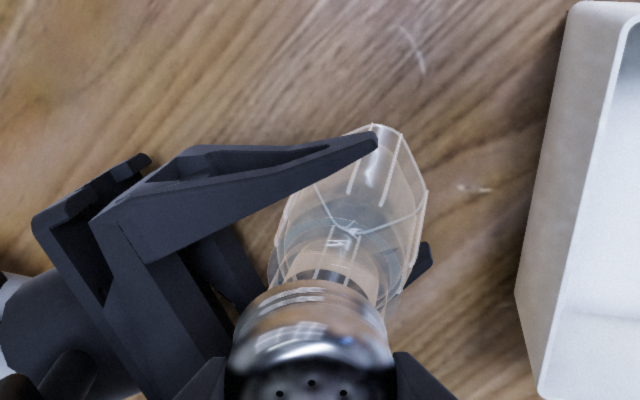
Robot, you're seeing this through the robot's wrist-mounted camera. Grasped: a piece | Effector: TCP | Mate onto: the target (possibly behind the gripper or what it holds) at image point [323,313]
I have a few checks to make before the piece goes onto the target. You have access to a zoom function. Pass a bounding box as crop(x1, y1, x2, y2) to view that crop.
crop(200, 130, 470, 400)
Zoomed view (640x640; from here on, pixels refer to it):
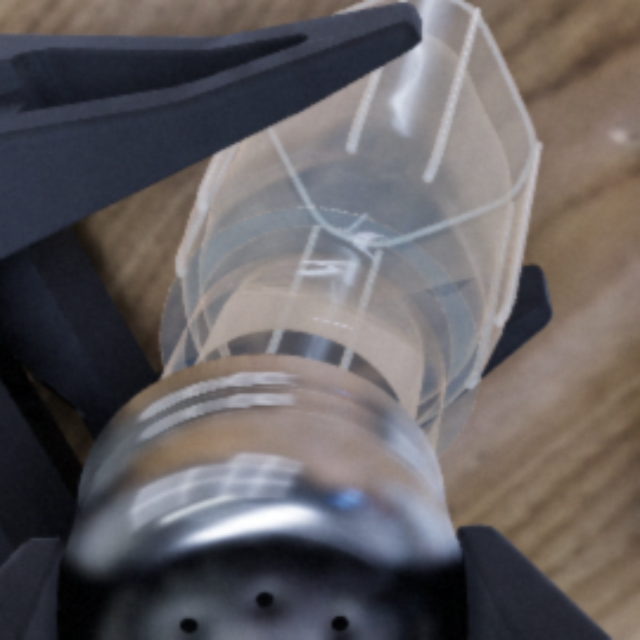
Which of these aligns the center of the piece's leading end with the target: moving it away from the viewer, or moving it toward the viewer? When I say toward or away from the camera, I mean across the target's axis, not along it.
away
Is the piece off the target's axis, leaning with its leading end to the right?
no
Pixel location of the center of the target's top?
(291, 434)
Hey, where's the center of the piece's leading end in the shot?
(261, 510)
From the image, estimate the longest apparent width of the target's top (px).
289 px
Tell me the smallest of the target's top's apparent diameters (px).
235 px
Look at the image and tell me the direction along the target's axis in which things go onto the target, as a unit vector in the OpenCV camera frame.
[0.19, -0.38, 0.91]
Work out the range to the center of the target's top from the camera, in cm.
14.3 cm
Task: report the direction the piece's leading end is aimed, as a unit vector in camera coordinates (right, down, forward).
[-0.03, -0.40, 0.92]
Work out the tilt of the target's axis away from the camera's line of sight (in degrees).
35°
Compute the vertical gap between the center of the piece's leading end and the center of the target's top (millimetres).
18 mm
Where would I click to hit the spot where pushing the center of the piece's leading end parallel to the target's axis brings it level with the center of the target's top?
(298, 402)
